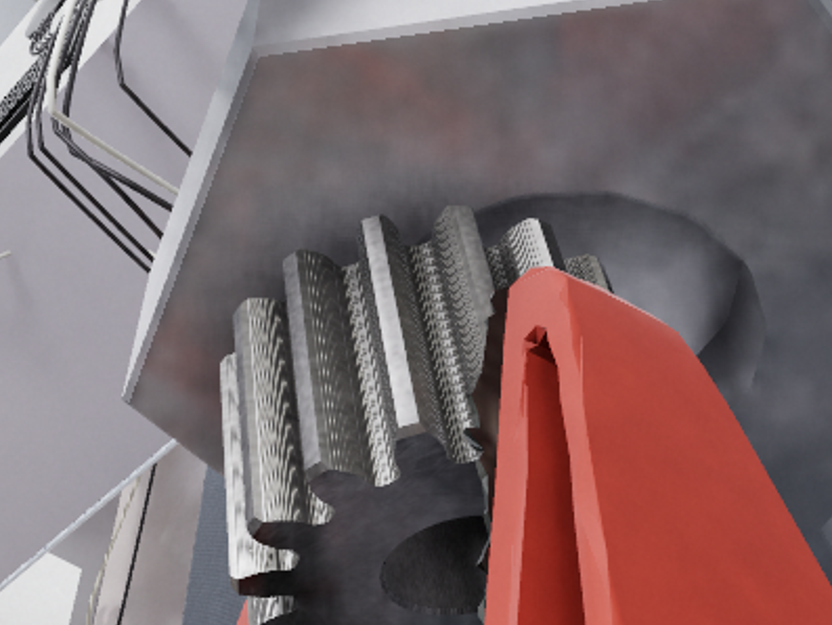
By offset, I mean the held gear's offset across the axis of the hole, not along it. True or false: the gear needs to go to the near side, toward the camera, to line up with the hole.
False

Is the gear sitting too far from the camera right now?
No

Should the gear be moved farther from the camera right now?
Yes

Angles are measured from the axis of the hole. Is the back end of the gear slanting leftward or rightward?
It slants rightward.

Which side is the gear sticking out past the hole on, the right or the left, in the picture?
left

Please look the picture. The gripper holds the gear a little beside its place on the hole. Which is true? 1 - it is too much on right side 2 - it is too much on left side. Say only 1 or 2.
2

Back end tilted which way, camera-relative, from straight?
Away from the camera.

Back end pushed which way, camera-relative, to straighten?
Toward the camera.
